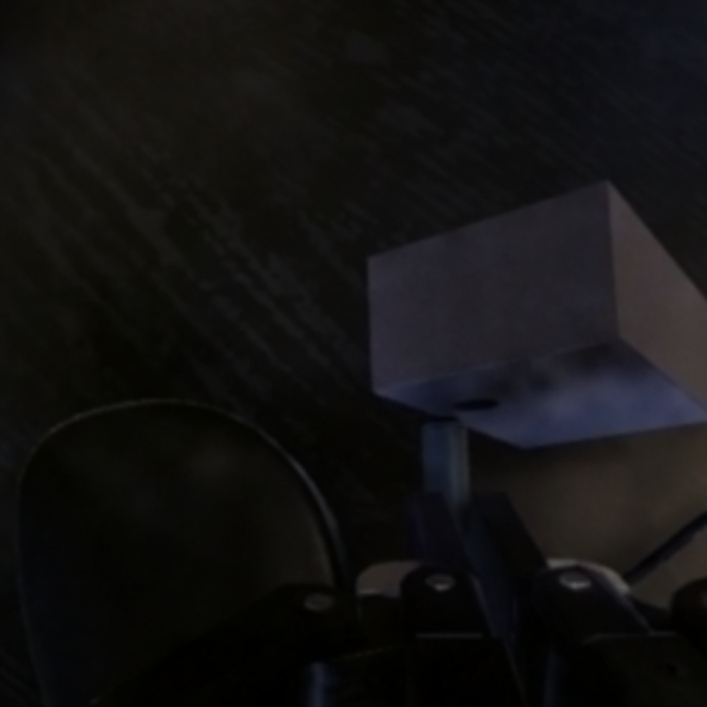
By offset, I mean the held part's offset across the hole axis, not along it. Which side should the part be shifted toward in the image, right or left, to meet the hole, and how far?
Right, 6.9 mm

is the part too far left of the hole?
yes

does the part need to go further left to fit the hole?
no

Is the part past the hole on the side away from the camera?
No
